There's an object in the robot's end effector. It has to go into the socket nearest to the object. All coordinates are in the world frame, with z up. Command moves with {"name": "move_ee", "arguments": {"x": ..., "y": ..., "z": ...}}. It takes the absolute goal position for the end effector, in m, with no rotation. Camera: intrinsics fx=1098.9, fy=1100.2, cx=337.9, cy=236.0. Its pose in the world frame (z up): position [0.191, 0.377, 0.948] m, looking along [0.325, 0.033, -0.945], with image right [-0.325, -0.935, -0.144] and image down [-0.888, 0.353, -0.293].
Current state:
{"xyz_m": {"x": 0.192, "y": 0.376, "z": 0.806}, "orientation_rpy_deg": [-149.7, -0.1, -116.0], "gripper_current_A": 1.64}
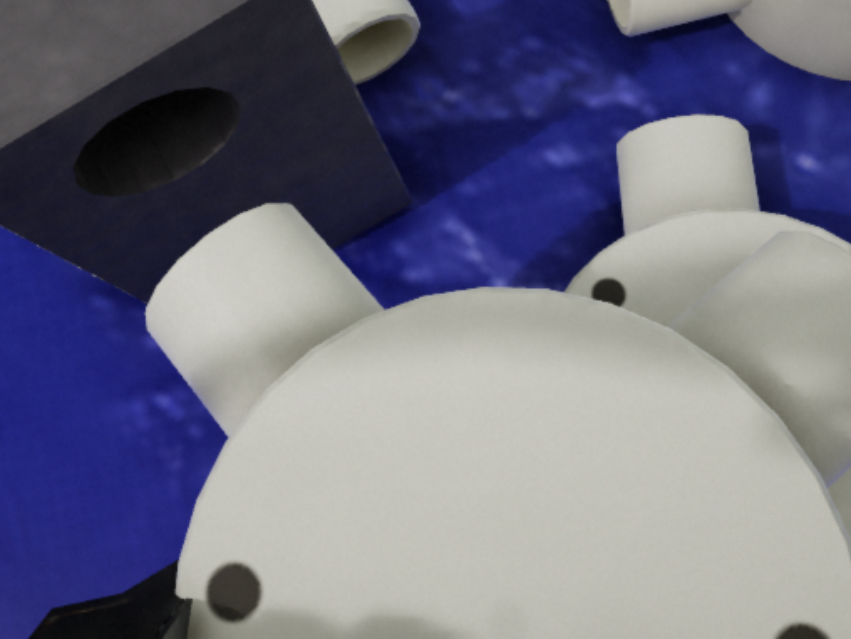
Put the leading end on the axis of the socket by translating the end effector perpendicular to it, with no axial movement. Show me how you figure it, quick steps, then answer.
Now at {"x": 0.192, "y": 0.376, "z": 0.806}
Move by {"x": 0.000, "y": 0.001, "z": -0.007}
x: 0.192 + 0.000 = 0.192
y: 0.376 + 0.001 = 0.377
z: 0.806 - 0.007 = 0.799
=> {"name": "move_ee", "arguments": {"x": 0.192, "y": 0.377, "z": 0.799}}
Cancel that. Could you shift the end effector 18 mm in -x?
{"name": "move_ee", "arguments": {"x": 0.174, "y": 0.376, "z": 0.806}}
